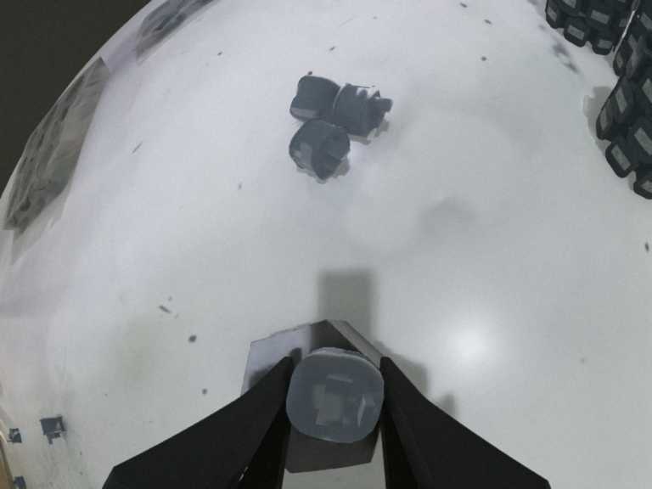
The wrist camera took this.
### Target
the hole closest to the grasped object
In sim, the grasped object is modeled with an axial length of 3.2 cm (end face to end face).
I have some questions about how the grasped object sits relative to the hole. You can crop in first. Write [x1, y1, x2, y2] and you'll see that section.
[200, 230, 420, 450]
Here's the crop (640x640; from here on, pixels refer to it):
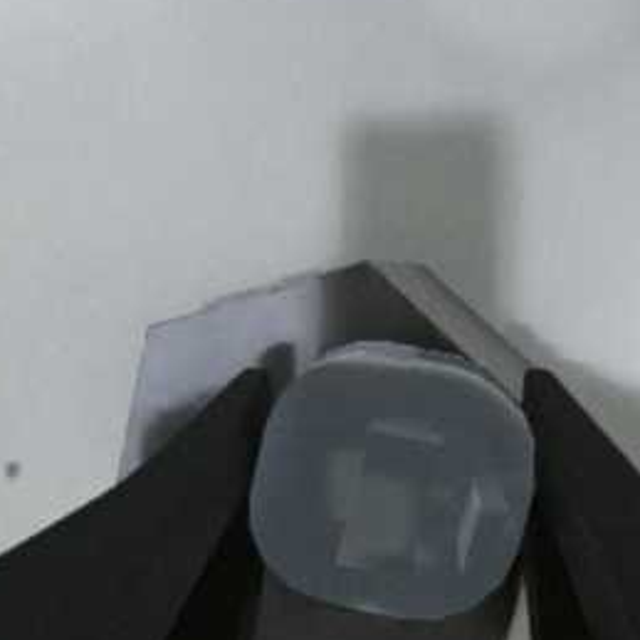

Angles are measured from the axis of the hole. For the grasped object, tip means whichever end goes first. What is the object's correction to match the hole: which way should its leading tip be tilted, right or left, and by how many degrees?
Right, 13 degrees

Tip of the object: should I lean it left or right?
Right.

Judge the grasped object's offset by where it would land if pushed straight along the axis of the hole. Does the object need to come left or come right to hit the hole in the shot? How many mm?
Left, 16.1 mm

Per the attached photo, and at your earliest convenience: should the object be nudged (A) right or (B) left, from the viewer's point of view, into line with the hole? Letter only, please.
B

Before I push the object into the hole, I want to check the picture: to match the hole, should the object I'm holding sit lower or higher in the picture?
lower
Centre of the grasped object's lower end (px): [398, 456]
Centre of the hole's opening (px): [309, 504]
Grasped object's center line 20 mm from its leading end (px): [391, 494]
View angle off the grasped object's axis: 13°
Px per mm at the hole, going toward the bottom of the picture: 6.2
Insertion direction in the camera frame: [0.30, 0.26, 0.92]
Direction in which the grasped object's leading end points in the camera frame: [0.07, 0.25, 0.96]

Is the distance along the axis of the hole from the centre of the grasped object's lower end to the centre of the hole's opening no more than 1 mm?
No
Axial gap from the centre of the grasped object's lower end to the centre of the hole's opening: 8.3 mm
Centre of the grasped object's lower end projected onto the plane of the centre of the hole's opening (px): [413, 446]
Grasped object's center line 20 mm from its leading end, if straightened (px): [350, 489]
